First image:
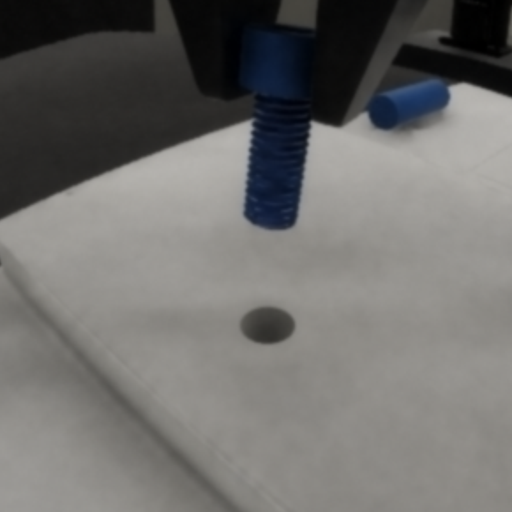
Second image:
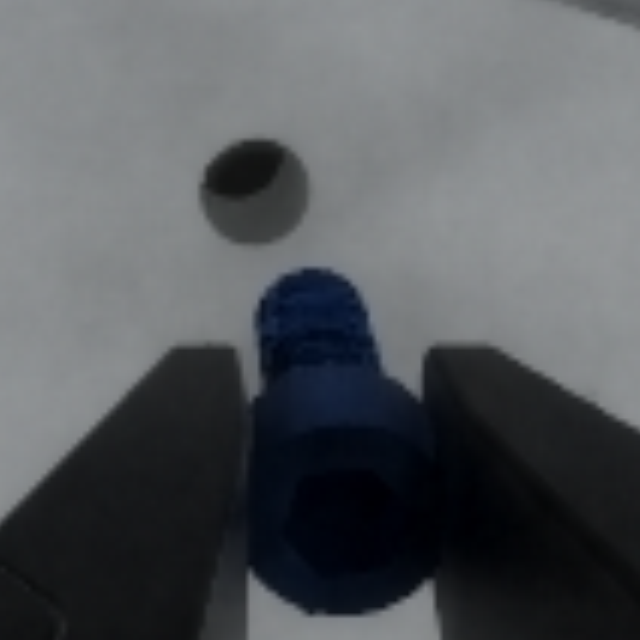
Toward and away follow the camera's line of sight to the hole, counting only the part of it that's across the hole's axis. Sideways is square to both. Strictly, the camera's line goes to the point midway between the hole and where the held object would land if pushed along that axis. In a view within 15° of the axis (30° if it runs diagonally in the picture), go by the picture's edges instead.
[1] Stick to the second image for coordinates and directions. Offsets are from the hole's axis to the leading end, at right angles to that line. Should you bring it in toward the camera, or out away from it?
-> In toward the camera
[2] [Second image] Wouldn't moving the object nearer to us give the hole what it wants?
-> Yes
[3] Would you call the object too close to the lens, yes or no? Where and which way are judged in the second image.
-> No
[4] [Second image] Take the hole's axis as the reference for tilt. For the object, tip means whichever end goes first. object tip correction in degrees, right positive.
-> -6
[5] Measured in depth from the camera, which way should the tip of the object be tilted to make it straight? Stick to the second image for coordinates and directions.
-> Away from the camera
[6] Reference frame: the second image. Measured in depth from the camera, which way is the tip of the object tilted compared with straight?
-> Toward the camera
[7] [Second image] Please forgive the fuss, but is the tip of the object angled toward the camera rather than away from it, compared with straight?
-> Yes
